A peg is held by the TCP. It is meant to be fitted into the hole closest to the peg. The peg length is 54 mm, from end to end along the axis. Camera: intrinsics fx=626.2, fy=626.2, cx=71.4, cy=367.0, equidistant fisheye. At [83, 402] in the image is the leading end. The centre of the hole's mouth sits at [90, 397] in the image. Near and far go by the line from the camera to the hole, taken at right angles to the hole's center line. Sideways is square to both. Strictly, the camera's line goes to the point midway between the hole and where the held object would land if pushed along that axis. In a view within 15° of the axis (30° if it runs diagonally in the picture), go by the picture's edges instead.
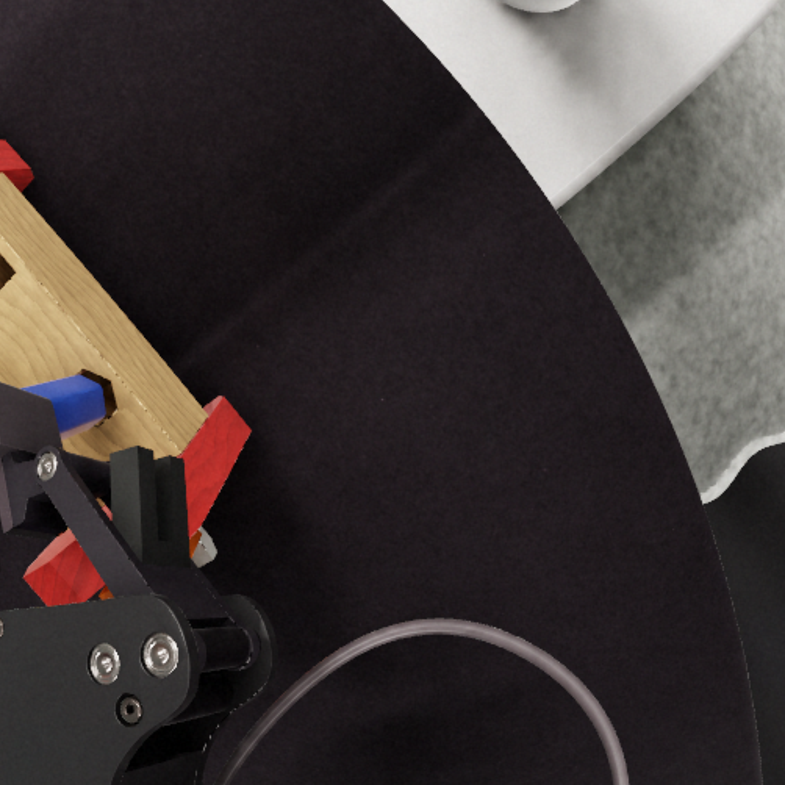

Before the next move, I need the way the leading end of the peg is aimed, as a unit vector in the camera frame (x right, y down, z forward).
[0.52, -0.11, 0.85]
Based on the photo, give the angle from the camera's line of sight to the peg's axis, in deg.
32
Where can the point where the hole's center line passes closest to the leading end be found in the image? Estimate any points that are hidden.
[87, 400]
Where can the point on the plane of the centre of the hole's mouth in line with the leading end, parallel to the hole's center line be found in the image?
[86, 399]
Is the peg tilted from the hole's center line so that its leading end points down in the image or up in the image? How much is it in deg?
11° down
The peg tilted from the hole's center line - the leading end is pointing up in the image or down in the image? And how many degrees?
11° down
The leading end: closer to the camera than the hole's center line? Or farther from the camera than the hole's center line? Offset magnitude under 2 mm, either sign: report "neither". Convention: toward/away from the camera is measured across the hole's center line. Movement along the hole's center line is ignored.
neither
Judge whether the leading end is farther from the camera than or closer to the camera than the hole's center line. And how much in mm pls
1.5 mm farther
